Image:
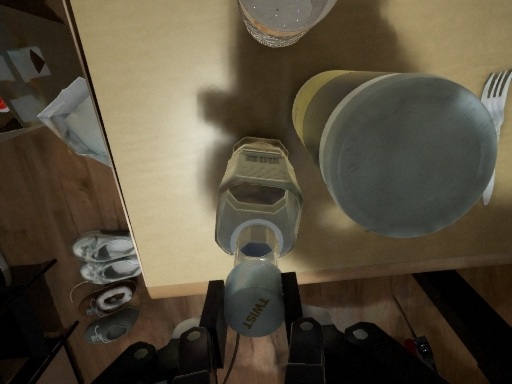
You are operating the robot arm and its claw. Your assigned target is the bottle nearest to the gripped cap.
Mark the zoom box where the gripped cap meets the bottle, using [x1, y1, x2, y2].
[200, 220, 330, 350]
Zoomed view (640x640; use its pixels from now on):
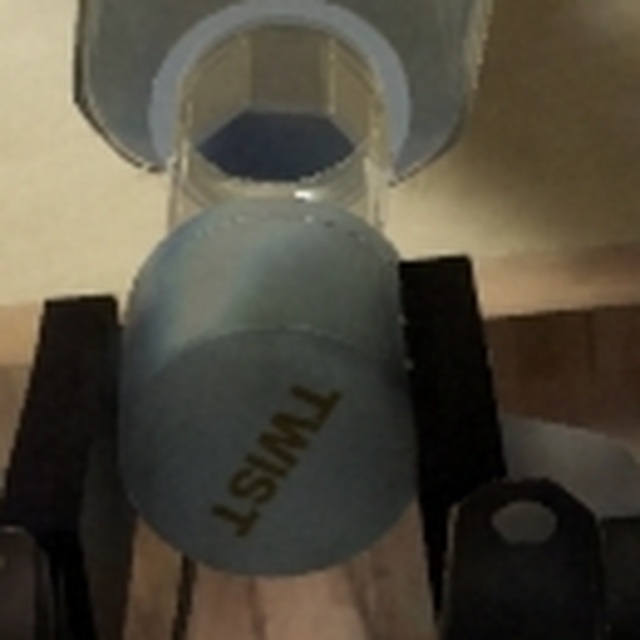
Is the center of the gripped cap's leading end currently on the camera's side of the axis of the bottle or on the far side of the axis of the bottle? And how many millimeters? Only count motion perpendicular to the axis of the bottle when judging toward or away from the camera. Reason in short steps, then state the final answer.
Leading end at (272, 326), bottle at (278, 201)
Gap along the axis ≈ 12.7 mm
Pushed straight on, it lands at (274, 260)
Its miss has a component of 58.7 px away from the camera
Scale that way ≈ 7.72 px/mm
Offset = 58.7 / 7.72 = 7.6 mm
So: Far side, 7.6 mm
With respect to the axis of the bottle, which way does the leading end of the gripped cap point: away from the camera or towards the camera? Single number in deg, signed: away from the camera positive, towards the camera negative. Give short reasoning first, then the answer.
If it were straight, the gripped cap would be seen about 35° from end-on
It's seen about 34° from end-on
Its rear end leans 35 - 34 = 1° towards the camera, so its leading end points away from the camera
So: 1
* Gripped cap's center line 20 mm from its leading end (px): (270, 448)
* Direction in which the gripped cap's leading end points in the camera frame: [0.01, -0.32, 0.95]
